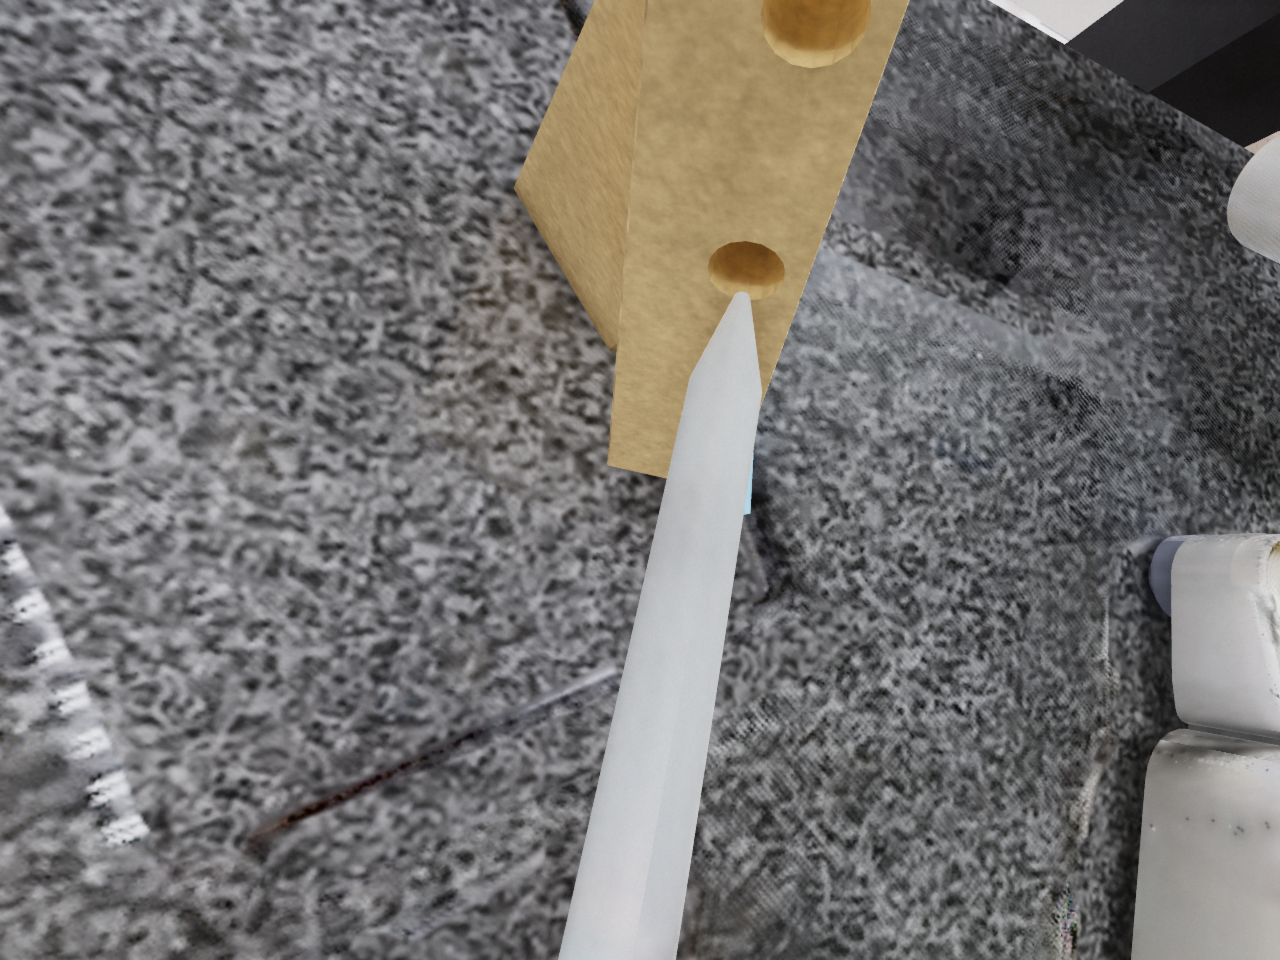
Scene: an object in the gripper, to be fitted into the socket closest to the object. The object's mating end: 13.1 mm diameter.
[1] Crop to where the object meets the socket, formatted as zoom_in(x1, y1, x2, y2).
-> zoom_in(540, 150, 920, 530)
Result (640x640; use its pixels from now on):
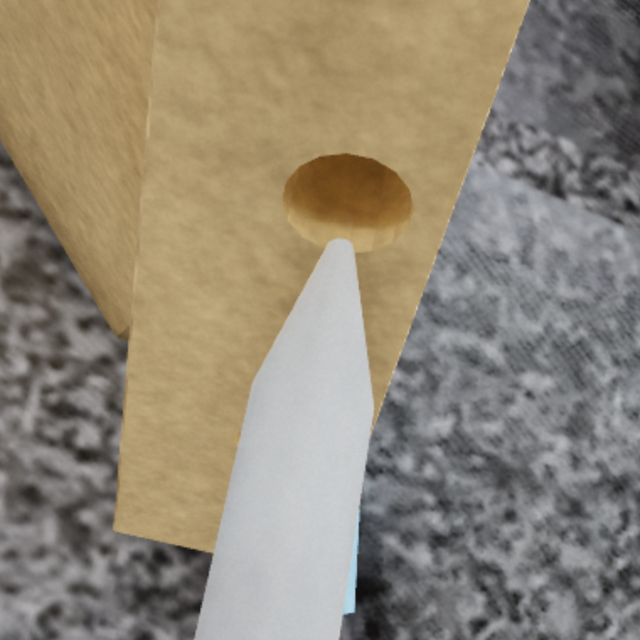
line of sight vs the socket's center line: 44 degrees
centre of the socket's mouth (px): (347, 205)
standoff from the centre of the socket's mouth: 4.5 mm
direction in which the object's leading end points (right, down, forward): [0.20, -0.85, 0.48]
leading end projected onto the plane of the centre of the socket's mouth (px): (345, 219)
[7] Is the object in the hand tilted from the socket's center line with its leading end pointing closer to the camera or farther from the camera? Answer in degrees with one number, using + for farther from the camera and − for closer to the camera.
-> -1
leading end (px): (340, 247)
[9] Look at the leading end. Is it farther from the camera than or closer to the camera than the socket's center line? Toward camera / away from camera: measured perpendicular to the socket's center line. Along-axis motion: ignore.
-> farther
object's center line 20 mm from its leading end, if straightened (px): (313, 384)
